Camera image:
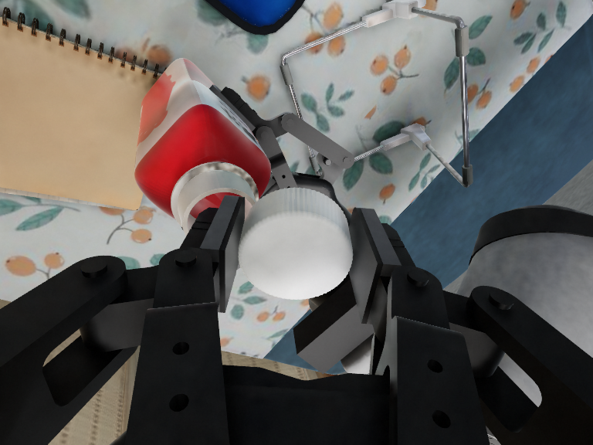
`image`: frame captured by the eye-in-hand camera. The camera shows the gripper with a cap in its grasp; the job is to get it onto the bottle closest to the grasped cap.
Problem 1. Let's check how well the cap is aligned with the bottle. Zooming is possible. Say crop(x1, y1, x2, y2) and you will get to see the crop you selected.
crop(110, 0, 400, 290)
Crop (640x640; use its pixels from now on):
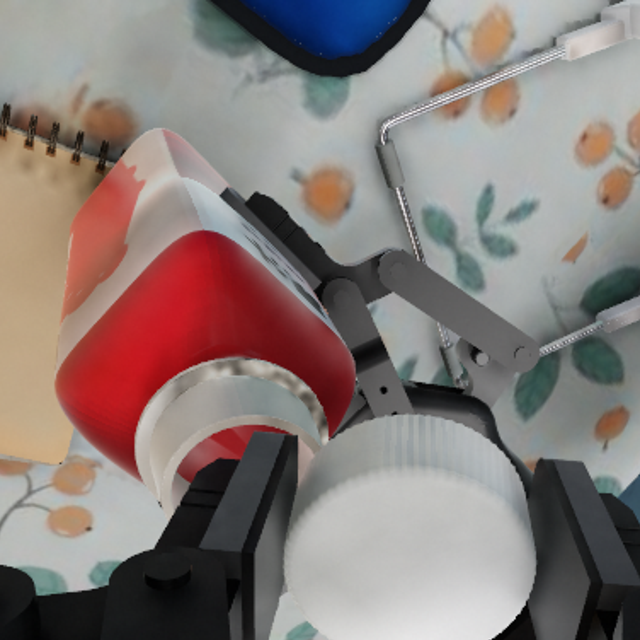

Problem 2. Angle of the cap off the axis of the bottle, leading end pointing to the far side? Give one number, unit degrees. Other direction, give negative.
7

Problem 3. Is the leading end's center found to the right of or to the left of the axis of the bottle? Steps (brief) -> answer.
Leading end at [410, 515], bottle at [248, 490]
Gap along the axis ≈ 24.1 mm
Pushed straight on, it lands at [369, 445]
Its miss has a component of 128.7 px right
Scale that way ≈ 5.06 px/mm
Offset = 128.7 / 5.06 = 25.4 mm
Final answer: right

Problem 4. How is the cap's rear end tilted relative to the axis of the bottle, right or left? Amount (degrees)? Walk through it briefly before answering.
Leading end at [410, 515]
10 mm back along its center line: [409, 551]
If it were straight, that would be at [430, 550]
The difference has a component of 20.0 px left
At about 6.01 px/mm, that's 20.0 / 6.01 = 3.3 mm
Its rear end leans asin(3.3 / 10) = 19° that way, so its leading end points right
Final answer: 19 degrees left

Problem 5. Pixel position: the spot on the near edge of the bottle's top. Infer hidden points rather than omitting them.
[213, 423]

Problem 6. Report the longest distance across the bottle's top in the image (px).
171

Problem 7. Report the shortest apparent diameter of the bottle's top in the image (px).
138

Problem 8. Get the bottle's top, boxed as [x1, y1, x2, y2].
[160, 416, 330, 557]

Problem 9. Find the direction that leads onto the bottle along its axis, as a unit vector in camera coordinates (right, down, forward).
[-0.34, -0.55, 0.76]

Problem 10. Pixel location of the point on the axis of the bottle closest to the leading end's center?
[273, 569]

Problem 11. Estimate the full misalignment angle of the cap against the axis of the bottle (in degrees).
21
